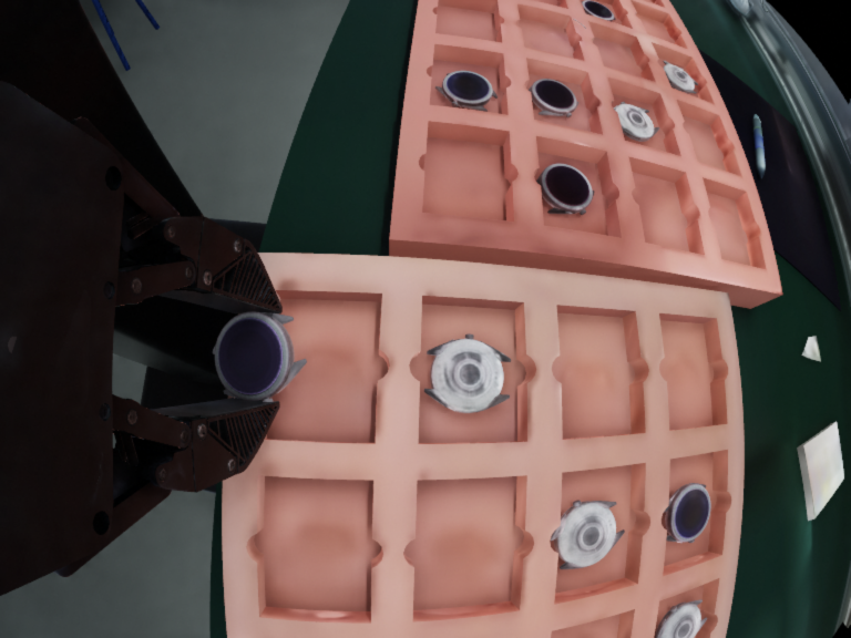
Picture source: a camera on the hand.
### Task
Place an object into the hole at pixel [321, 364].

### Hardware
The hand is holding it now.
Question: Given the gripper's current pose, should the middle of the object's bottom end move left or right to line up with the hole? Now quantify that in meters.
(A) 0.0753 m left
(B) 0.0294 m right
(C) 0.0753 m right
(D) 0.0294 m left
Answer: B
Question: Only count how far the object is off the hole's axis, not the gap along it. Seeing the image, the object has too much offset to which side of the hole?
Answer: The left
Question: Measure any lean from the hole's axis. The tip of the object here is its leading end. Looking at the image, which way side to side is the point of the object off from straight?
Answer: Right
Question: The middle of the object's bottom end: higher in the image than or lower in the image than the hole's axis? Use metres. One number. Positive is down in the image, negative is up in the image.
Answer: -0.0002
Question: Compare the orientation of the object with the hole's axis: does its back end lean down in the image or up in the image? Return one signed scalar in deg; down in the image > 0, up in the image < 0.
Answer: 9
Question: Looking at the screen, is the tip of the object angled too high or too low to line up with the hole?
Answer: Too high
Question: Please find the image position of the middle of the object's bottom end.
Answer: (259,356)
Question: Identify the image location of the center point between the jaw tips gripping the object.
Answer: (257,356)
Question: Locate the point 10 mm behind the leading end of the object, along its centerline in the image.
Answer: (248,356)
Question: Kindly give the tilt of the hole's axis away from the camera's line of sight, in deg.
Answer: 11°
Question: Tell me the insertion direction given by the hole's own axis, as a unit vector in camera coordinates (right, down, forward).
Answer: [-0.14, 0.26, 0.96]
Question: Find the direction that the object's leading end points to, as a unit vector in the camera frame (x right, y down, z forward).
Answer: [0.11, 0.11, 0.99]
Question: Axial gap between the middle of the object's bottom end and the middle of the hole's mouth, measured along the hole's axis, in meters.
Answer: Can't tell exactly when looking along the axis: probably 0.0080 to 0.0310 m. A look from the side would settle it.
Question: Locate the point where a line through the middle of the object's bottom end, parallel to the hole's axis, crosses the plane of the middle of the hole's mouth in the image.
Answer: (266,362)
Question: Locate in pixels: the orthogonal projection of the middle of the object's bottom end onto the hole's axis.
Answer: (318,359)
